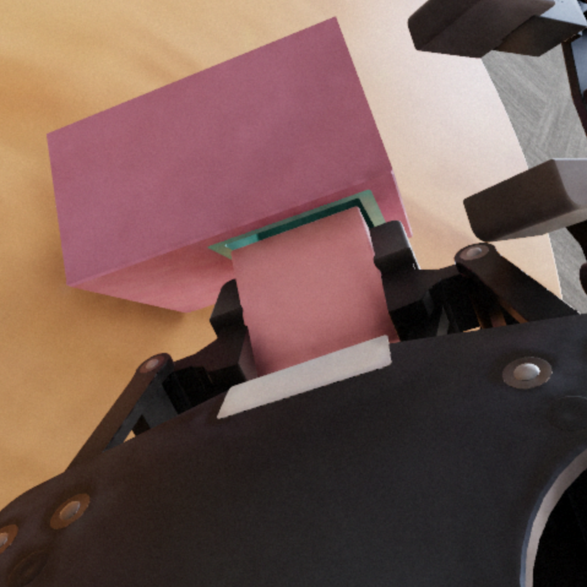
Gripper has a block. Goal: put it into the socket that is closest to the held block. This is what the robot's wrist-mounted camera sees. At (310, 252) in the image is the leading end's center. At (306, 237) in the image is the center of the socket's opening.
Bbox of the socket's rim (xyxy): [223, 197, 376, 268]
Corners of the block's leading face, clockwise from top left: (229, 250), (357, 204), (380, 253), (272, 290)
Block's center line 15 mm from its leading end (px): (326, 310)
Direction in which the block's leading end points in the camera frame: [-0.22, -0.83, 0.52]
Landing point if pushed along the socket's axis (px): (305, 234)
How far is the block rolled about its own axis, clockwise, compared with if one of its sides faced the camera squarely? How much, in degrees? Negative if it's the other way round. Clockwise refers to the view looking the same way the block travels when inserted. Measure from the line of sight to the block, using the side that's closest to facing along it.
-9
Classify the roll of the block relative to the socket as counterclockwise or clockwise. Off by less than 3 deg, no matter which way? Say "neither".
neither
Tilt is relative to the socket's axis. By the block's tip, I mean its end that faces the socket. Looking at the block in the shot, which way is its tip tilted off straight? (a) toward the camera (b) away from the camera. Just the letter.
b
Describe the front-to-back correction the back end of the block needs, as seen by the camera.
Leaning away from the camera
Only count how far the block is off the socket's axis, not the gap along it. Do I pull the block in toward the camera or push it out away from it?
Push it out away from the camera, 2.7 mm.
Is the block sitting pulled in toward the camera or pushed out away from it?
Pulled in toward the camera, 2.7 mm.
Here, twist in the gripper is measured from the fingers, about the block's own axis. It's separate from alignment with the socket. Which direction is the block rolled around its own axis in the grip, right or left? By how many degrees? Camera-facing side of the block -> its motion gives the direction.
1 deg right
